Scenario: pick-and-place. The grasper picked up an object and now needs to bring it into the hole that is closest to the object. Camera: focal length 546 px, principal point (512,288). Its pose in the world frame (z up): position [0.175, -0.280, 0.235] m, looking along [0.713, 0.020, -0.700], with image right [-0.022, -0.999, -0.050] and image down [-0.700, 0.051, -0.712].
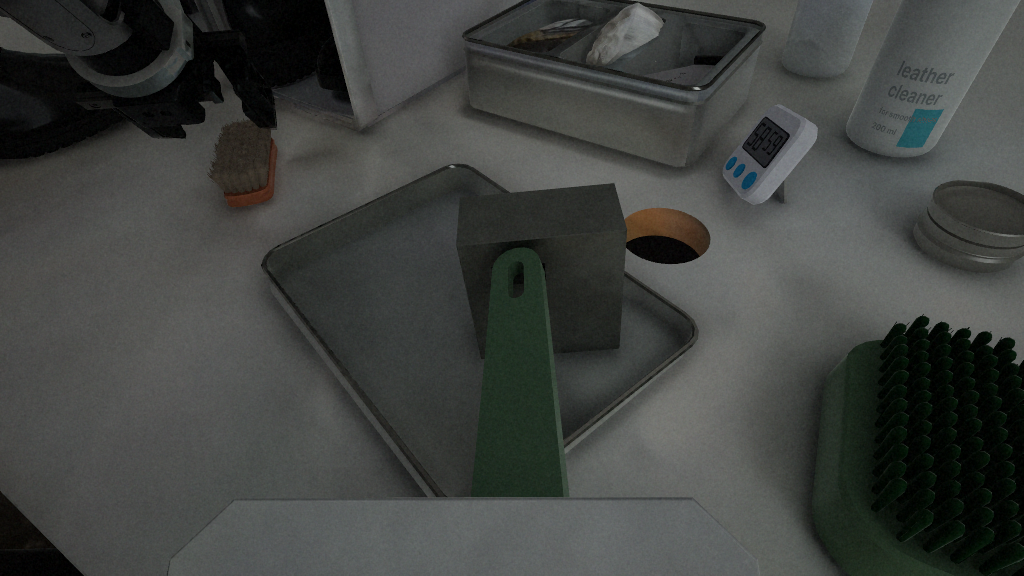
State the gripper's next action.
Tilt the object's back end 5° nearer to the camera, pivoting on its leading end. Turn it 11° clockwise, as seen from its back end. Shift the object 15 mm further from the camera. Then slide it straight in.

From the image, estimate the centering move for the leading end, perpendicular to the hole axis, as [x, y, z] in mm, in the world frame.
[0.0, 0.8, -14.7]

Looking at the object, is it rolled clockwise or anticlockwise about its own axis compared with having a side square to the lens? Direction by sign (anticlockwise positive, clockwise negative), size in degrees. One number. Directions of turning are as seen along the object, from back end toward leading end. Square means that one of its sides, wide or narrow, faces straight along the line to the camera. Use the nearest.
16

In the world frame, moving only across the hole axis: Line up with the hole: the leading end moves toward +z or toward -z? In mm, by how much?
-z, 15 mm

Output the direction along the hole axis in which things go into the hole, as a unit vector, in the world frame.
[1.00, 0.00, 0.00]
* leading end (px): (518,253)
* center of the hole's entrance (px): (517,274)
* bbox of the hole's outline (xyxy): [488, 262, 546, 286]
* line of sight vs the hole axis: 43°
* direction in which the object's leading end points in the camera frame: [0.00, -0.76, 0.65]
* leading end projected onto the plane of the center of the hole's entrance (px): (518,250)
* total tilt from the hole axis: 5°
